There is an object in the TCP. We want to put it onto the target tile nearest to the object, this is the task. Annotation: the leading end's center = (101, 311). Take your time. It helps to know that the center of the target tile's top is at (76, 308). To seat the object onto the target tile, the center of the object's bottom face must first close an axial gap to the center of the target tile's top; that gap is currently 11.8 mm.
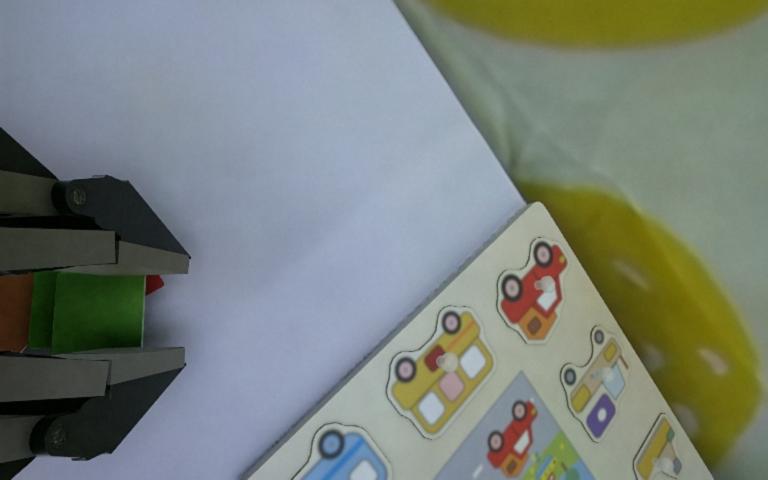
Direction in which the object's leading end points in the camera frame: [-0.25, 0.14, 0.96]
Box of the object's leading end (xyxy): [54, 272, 146, 353]

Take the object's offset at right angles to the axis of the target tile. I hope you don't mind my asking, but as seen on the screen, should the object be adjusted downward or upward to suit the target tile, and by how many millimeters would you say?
Upward, 1 mm

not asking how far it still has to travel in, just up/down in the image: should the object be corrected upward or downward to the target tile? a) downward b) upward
b
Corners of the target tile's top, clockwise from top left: (33, 270), (122, 271), (117, 345), (27, 349)
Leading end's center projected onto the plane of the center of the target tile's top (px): (103, 312)
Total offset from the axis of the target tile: 8 mm
